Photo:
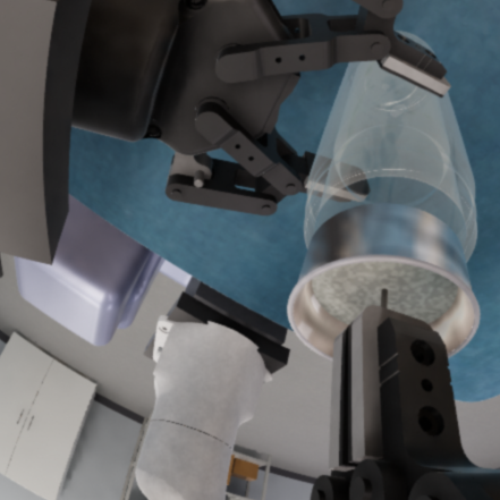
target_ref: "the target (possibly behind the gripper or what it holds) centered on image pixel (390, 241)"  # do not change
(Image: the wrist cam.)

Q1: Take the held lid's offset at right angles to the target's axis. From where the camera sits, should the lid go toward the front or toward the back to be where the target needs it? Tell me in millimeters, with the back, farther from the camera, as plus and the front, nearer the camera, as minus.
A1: +7.9 mm

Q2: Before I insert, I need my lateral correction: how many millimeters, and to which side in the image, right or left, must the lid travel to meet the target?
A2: 1.3 mm, right

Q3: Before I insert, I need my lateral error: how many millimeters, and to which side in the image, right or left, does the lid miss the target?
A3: 1.3 mm, left
